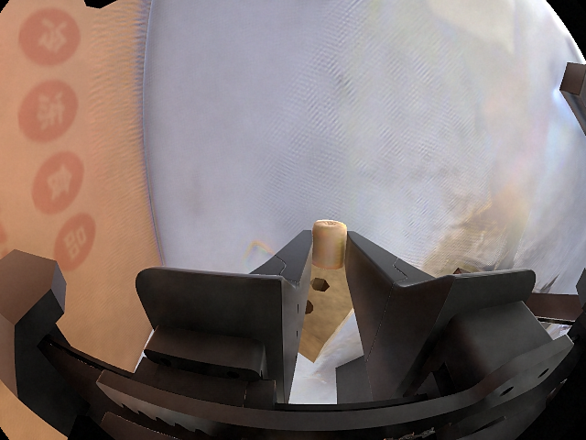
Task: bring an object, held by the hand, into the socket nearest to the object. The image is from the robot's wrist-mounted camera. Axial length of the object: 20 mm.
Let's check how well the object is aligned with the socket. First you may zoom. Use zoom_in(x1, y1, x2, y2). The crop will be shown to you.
zoom_in(220, 190, 380, 350)
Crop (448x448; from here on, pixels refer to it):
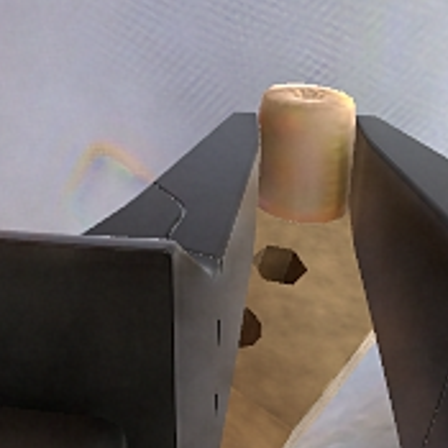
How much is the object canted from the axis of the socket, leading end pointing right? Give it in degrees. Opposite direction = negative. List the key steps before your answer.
Leading end at (299, 205)
10 mm back along its center line: (304, 151)
If it were straight, that would be at (315, 157)
The difference has a component of 12.6 px left
At about 6.3 px/mm, that's 12.6 / 6.3 = 2.0 mm
Its back end leans asin(2.0 / 10) = 12° that way, so its leading end points right
Answer: 12
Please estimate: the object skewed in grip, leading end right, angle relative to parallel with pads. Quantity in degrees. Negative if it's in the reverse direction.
0
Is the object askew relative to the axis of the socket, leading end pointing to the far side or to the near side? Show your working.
If it were straight, the object would be seen about 52° from end-on
It's seen about 59° from end-on
Its back end leans 59 - 52 = 7° to the far side, so its leading end points to the near side
Answer: near side
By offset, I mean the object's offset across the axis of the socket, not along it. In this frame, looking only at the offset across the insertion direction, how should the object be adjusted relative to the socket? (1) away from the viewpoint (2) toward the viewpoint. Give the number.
1
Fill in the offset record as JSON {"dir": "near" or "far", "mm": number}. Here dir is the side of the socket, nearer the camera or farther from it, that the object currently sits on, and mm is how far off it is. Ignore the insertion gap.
{"dir": "near", "mm": 1.4}
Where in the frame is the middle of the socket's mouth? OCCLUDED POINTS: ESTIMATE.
(220, 319)
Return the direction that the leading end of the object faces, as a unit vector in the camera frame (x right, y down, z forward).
[-0.01, 0.93, 0.36]
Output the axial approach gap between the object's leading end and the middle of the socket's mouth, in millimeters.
35.1
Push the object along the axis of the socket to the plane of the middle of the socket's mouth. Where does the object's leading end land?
(252, 335)
